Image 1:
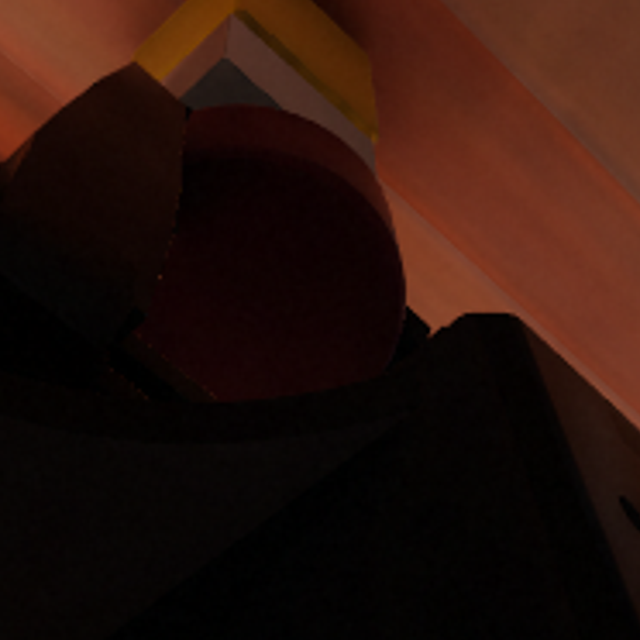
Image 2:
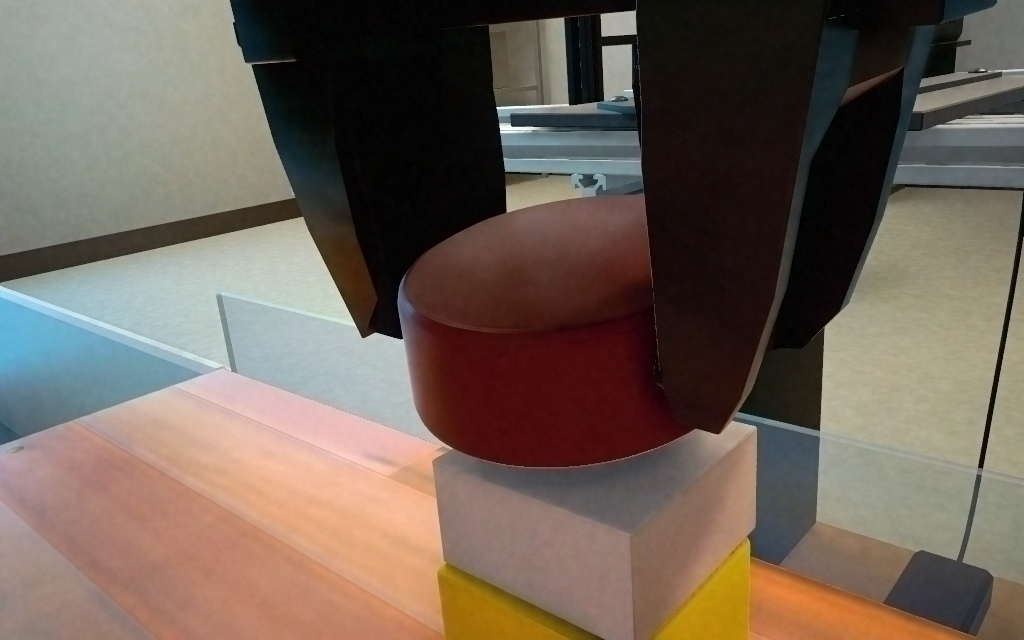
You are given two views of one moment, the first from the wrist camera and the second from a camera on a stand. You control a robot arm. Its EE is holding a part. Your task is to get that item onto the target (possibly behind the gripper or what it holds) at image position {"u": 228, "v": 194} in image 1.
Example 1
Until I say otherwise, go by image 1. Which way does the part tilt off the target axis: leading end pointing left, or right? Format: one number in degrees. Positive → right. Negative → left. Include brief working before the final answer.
Leading end at [235, 250]
10 mm back along its center line: [239, 288]
If it were straight, that would be at [231, 298]
The difference has a component of 7.3 px right
At about 8.32 px/mm, that's 7.3 / 8.32 = 0.9 mm
Its rear end leans asin(0.9 / 10) = 5° that way, so its leading end points left
Answer: -5
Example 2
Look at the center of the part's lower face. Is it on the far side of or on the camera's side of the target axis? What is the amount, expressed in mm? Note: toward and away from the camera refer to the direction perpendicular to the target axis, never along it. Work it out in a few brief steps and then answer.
Image 1: leading end at [235, 250], target at [228, 194]
Image 2: leading end at [577, 371], target at [595, 442]
Let g be the gap along the axis, d the offset away from image 1's camera, and s the offset to the right in image 1
s ≈ 1.8 mm
In image 1 it looks 7.1 mm out along the axis: 0.53 g + 0.85 d - 0.01 s = 7.1
In image 2 it looks 8.8 mm out along the axis: 0.89 g + 0.45 d - 0.01 s = 8.8
Solving: g = 8.3 mm, d = 3.2 mm
Answer: 3.2 mm to the far side
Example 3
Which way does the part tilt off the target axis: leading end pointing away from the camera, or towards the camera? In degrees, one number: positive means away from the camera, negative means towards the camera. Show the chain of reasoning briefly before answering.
If it were straight, the part would be seen about 35° from end-on
It's seen about 27° from end-on
Its rear end leans 35 - 27 = 8° towards the camera, so its leading end points away from the camera
Answer: 8
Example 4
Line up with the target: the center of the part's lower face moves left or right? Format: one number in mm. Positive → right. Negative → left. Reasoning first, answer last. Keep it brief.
Leading end at [235, 250], target at [228, 194]
Gap along the axis ≈ 8.3 mm
Pushed straight on, it lands at [239, 214]
Its miss has a component of 12.9 px right
Scale that way ≈ 7.38 px/mm
Offset = 12.9 / 7.38 = 1.7 mm
Answer: -1.7
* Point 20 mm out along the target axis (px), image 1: [217, 284]
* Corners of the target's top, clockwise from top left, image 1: [76, 192], [224, 53], [383, 195], [231, 315]
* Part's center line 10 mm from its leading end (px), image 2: [565, 299]
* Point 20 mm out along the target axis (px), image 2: [587, 286]
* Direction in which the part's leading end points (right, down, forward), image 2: [0.17, 0.88, 0.44]
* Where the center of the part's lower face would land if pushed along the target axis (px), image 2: [580, 432]
